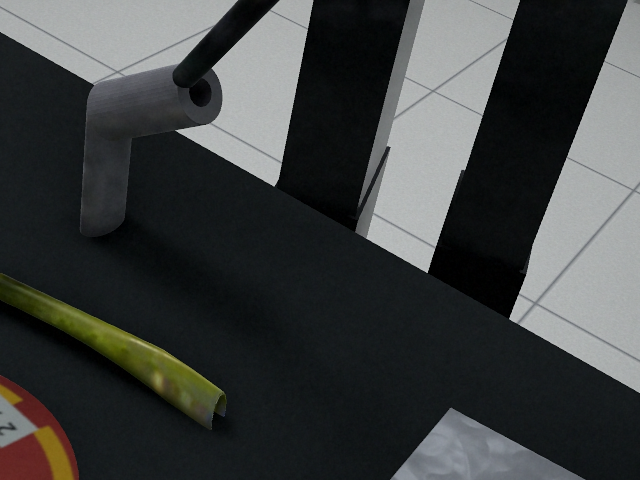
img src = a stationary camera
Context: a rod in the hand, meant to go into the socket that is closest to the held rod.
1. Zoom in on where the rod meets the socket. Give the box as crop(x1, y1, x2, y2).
crop(120, 0, 290, 170)
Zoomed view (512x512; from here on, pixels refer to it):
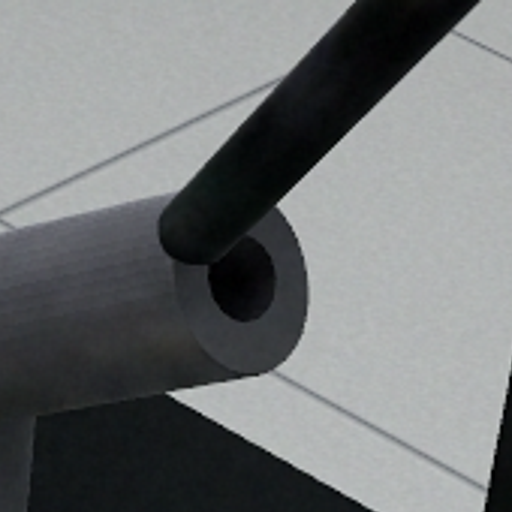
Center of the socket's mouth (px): (242, 278)
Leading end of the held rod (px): (187, 239)
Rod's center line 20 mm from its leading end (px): (285, 137)
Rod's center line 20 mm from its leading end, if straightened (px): (350, 203)
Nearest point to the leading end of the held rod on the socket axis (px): (257, 274)
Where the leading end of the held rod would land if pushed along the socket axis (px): (172, 242)

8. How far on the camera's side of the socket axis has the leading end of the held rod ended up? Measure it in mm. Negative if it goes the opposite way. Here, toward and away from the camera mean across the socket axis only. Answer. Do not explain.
8.0

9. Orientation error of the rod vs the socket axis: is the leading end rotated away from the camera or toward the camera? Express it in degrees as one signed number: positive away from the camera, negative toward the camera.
14

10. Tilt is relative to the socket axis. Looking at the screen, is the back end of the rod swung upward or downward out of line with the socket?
upward

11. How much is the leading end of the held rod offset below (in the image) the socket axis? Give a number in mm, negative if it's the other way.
-4.5
